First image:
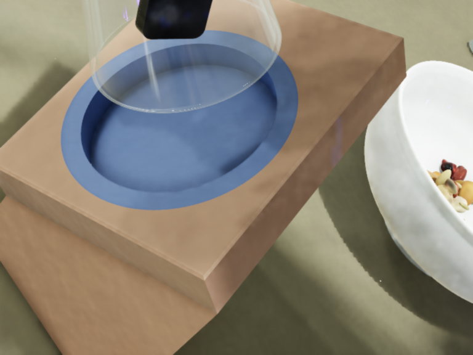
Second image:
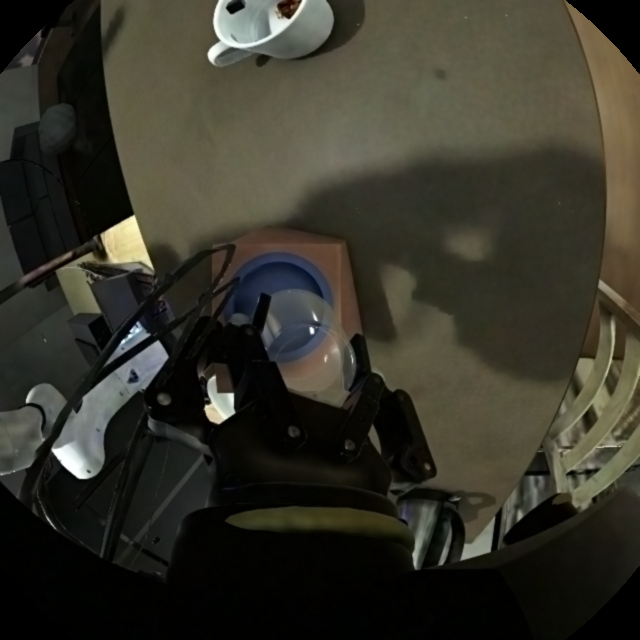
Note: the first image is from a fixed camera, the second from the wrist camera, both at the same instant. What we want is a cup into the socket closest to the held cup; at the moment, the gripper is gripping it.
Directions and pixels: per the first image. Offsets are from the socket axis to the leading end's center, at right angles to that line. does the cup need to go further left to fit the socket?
yes
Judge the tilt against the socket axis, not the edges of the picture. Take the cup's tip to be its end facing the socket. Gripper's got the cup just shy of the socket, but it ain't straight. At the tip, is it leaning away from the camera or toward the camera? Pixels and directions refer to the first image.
Toward
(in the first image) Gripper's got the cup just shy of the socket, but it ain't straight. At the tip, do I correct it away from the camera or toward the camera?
Away
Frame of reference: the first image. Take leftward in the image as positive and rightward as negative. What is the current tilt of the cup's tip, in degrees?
3°
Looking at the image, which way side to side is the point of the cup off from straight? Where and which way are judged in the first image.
Left
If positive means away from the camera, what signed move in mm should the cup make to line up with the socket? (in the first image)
-23.5 mm
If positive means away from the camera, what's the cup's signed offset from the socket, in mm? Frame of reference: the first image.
+23.5 mm
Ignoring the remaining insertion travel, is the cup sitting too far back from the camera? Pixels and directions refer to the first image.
Yes.
